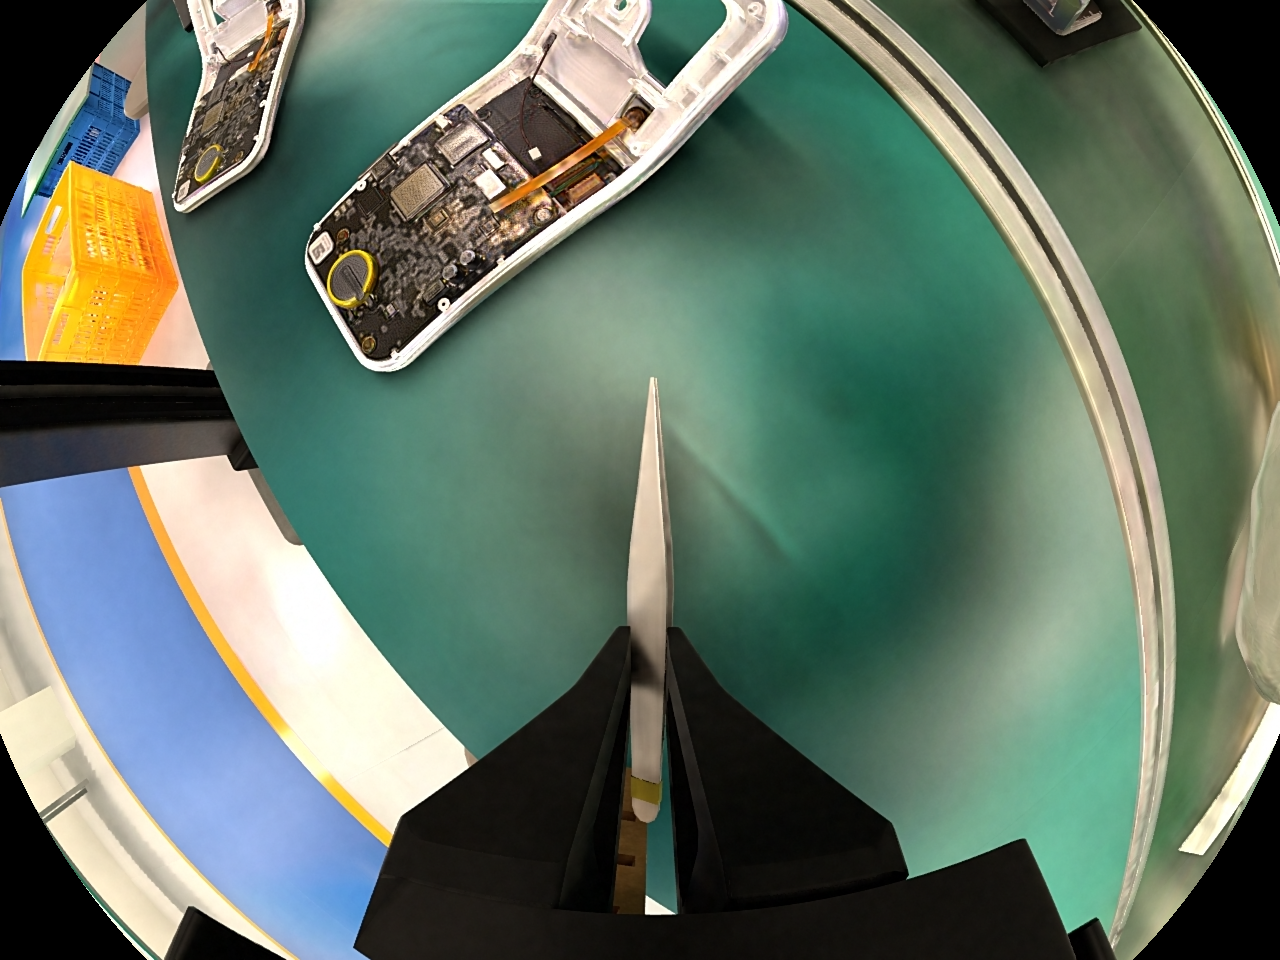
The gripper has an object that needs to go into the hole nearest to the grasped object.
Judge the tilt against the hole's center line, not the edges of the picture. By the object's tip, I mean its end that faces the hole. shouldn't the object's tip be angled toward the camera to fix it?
yes

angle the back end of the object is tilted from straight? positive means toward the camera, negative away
+3.5°

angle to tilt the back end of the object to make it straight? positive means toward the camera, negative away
-3.5°

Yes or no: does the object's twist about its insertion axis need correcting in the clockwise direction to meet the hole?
No

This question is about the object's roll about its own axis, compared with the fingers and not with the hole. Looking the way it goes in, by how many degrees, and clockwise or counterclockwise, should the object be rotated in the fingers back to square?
It should be rotated 23.8° counterclockwise back to square.

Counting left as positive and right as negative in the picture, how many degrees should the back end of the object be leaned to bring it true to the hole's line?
-11.2°

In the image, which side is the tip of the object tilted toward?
Right

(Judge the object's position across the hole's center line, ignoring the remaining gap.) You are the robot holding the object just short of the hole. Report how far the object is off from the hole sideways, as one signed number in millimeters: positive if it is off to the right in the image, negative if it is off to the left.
+4.1 mm

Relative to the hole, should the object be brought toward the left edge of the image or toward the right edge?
It should be brought toward the left edge.

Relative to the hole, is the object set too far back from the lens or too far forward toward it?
Too far back from the lens, 5.5 mm.

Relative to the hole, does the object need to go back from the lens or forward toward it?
Forward toward the lens, 5.5 mm.
